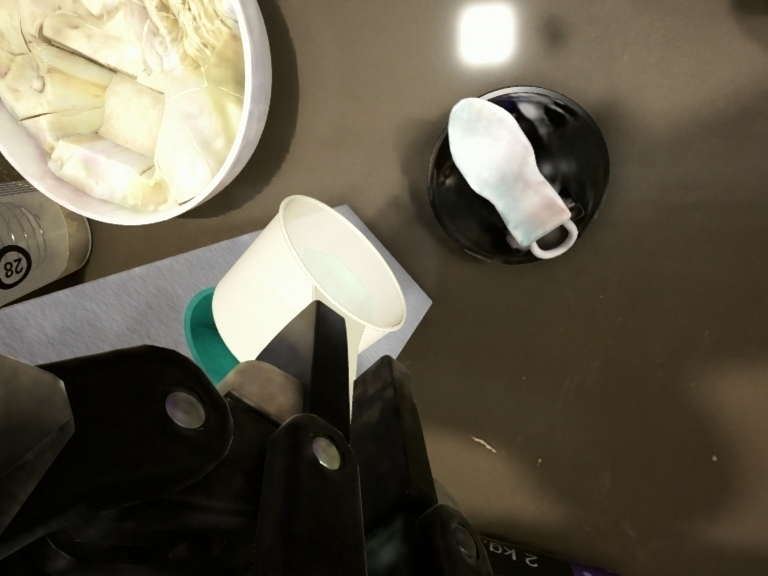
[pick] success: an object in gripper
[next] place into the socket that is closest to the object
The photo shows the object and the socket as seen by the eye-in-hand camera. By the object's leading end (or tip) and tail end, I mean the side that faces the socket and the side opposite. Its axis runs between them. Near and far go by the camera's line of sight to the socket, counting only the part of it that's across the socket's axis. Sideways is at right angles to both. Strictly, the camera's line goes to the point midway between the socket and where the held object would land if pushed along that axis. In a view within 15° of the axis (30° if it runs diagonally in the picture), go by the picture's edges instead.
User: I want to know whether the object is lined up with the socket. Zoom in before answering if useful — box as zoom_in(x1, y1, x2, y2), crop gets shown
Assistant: zoom_in(110, 210, 360, 460)
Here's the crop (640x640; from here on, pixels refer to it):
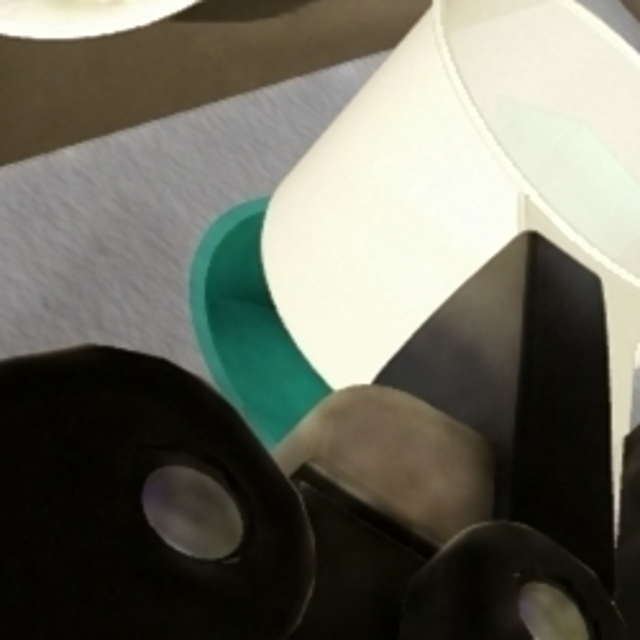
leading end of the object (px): (410, 312)
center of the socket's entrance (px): (372, 351)
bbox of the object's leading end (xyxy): [256, 174, 541, 464]
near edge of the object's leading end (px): (325, 391)
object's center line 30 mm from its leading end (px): (571, 164)
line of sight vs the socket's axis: 53 degrees
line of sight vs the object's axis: 56 degrees
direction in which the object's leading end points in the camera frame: [-0.71, 0.60, 0.37]
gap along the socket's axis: 9.7 mm
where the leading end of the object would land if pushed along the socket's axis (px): (363, 356)
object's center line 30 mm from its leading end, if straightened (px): (568, 163)

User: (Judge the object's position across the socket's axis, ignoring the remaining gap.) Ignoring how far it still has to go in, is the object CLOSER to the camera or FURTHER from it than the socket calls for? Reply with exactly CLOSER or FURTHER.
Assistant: CLOSER

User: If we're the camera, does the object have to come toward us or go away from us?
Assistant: away from us

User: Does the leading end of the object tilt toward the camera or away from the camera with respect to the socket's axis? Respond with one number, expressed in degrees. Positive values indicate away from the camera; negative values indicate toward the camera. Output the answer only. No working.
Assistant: -1
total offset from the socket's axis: 1.9 mm
